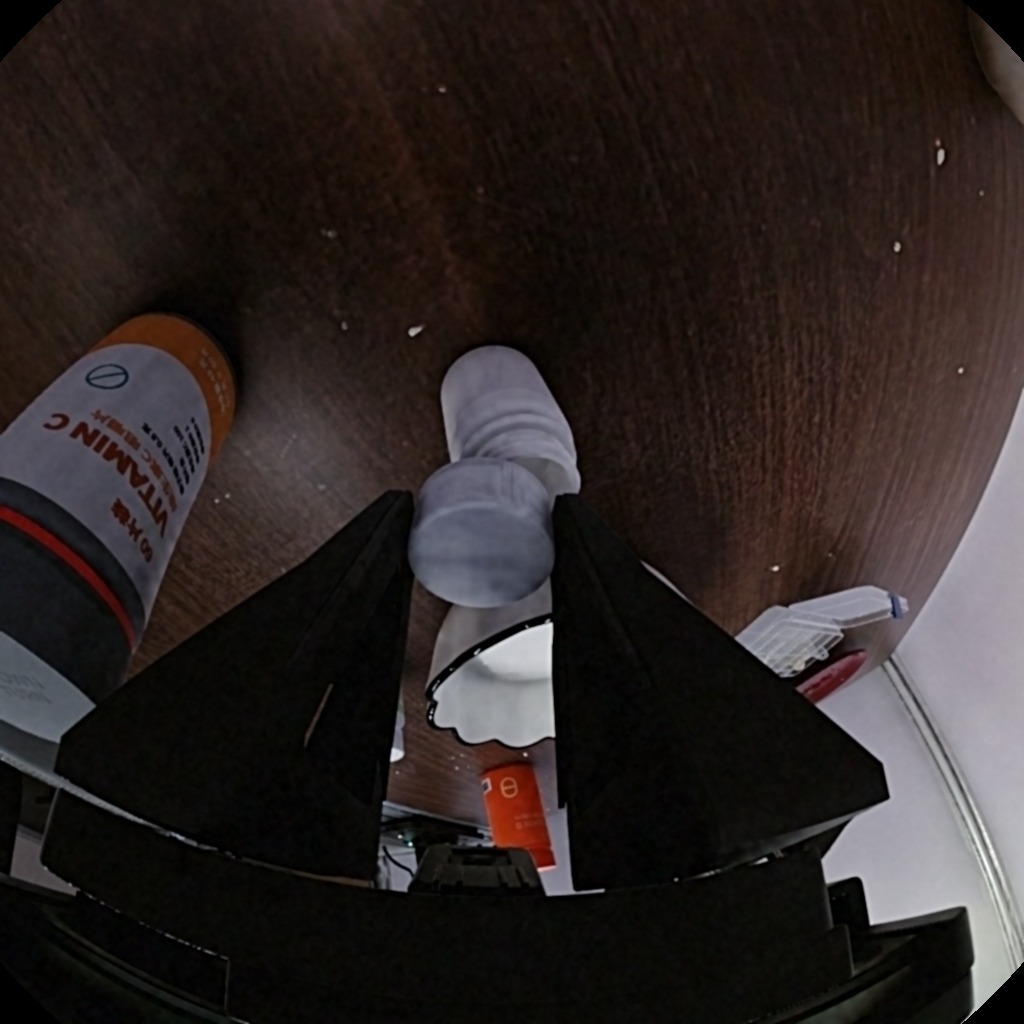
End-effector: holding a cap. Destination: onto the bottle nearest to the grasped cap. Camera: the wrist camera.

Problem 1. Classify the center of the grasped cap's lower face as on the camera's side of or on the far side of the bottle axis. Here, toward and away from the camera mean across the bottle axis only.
Camera's side
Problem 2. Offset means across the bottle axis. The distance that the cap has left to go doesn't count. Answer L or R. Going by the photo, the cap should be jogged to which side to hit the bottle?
R
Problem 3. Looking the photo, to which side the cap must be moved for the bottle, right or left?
Right
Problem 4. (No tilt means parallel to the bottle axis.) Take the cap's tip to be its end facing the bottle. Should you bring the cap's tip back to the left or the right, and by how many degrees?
The left, 9°
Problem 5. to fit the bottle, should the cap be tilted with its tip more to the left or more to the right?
left
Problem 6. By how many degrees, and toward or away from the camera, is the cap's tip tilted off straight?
6 degrees, away from the camera.
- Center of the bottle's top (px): (528, 496)
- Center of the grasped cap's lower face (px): (483, 513)
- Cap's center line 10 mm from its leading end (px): (481, 544)
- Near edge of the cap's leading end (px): (466, 457)
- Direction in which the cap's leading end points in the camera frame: [-0.01, -0.62, 0.78]
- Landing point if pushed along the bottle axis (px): (480, 499)
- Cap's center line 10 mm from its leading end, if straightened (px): (490, 546)
